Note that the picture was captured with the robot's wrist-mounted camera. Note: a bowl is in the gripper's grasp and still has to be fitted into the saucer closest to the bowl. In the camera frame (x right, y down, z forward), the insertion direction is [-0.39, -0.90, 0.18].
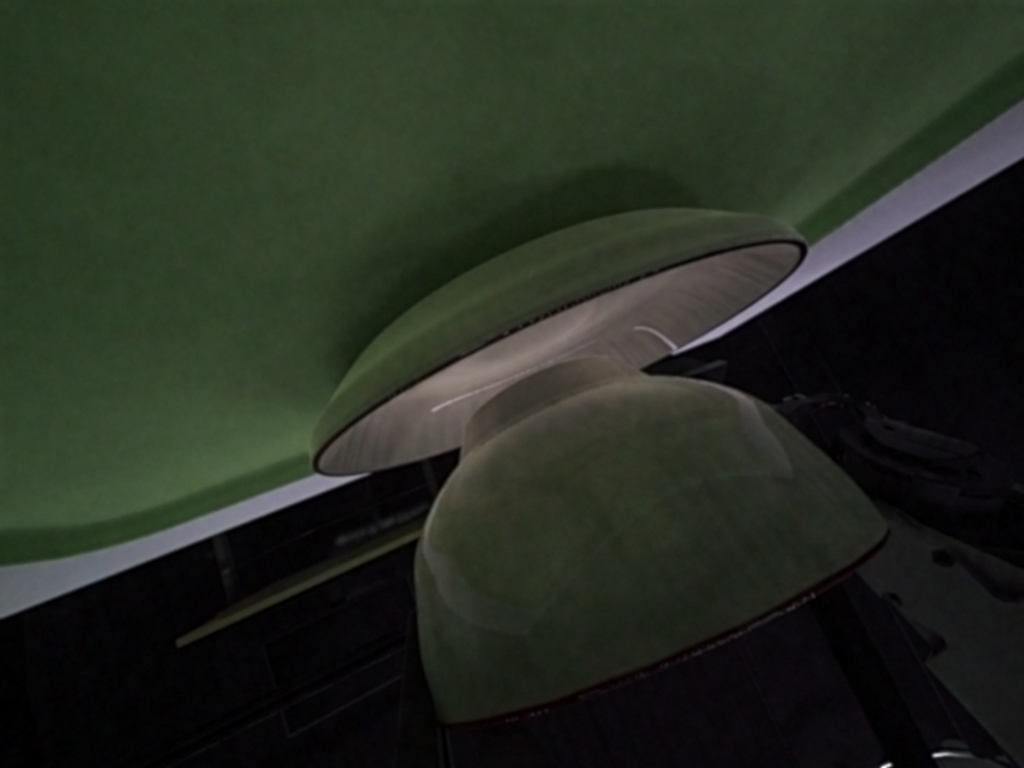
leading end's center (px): (546, 405)
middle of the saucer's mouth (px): (556, 385)
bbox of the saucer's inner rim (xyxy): [321, 246, 797, 474]
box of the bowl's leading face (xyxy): [461, 352, 627, 446]
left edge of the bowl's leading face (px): (466, 441)
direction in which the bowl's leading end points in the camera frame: [-0.36, -0.83, 0.42]
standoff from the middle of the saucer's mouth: 8.1 mm
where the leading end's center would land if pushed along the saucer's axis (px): (536, 383)
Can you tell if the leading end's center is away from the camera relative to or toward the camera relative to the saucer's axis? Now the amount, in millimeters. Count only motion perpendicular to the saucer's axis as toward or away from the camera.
Can't tell exactly from this view: somewhere between 29.0 mm toward and 17.0 mm toward. I'd look again from closer, or from another side.
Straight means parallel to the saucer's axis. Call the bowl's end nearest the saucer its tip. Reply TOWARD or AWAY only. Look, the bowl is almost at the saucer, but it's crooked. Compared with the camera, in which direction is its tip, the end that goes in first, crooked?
AWAY
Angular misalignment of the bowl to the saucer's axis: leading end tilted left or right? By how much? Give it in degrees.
left, 1 degree
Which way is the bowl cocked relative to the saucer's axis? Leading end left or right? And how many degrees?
left, 1 degree
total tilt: 14 degrees
